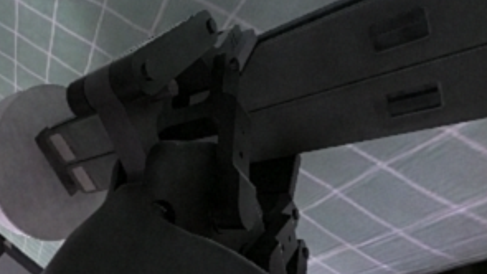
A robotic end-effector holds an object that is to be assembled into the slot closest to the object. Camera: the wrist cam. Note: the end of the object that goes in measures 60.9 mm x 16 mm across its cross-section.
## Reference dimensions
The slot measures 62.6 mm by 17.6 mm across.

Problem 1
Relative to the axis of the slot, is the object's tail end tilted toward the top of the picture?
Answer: yes

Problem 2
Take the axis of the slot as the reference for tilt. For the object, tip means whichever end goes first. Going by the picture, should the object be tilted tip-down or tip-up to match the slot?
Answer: tip-up

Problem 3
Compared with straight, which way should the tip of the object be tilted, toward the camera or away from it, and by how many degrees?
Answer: Away from the camera, 5°

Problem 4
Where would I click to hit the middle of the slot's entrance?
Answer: (59, 163)

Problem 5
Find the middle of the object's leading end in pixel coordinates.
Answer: (67, 160)

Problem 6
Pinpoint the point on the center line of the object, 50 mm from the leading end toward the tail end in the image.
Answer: (117, 145)

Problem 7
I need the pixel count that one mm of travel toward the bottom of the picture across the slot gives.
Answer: 1.2

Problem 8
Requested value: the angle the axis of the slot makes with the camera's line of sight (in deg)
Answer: 39 degrees

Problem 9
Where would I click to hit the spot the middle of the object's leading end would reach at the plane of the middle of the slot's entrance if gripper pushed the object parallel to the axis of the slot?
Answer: (59, 161)

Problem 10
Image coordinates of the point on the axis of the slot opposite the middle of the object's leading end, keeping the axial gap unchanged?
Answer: (67, 162)
